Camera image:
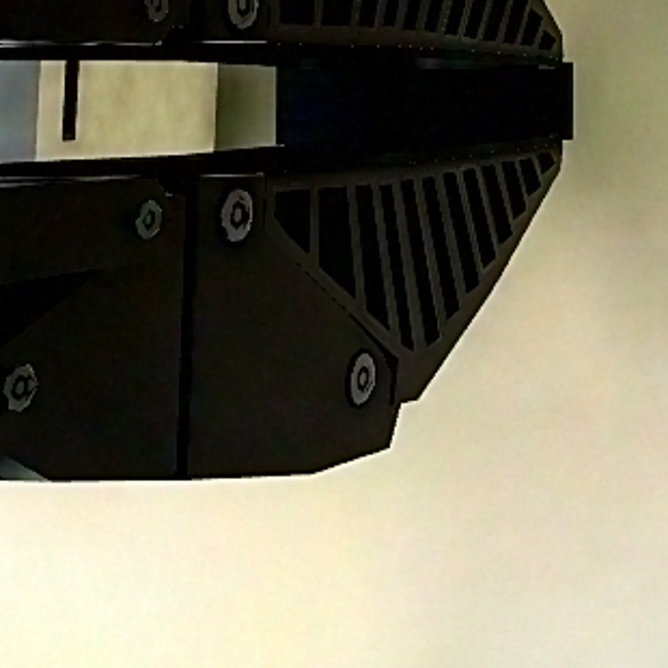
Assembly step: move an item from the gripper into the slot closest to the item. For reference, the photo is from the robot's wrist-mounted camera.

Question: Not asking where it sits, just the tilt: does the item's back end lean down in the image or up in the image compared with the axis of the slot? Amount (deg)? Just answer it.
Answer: Up, 1 degree

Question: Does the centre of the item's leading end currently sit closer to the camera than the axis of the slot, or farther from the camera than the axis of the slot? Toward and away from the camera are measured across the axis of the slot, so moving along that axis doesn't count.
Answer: Closer

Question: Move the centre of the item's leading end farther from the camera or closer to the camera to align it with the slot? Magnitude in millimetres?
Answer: Farther, 3.8 mm

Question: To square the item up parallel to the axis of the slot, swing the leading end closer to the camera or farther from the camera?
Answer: Closer

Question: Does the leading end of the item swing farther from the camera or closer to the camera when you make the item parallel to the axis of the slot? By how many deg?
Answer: Closer, 3 degrees

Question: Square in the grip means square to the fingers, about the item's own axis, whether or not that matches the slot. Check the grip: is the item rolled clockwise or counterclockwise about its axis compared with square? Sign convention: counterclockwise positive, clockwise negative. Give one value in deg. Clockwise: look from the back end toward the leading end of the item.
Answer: 2

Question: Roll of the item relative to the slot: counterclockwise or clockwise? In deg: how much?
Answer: Counterclockwise, 1 degree

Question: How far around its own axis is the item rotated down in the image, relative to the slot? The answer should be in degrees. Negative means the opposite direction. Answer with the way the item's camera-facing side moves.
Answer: 1

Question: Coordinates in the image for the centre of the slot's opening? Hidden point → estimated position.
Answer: [70, 92]

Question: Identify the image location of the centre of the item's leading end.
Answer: [278, 105]

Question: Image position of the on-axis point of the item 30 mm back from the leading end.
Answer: [510, 101]

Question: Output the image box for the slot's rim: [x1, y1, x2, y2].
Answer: [62, 49, 78, 134]

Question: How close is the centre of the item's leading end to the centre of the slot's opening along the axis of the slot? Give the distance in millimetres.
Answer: 28.5 mm

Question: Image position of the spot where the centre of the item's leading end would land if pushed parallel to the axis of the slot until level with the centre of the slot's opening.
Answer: [51, 106]

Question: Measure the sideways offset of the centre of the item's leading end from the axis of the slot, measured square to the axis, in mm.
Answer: 4.2 mm
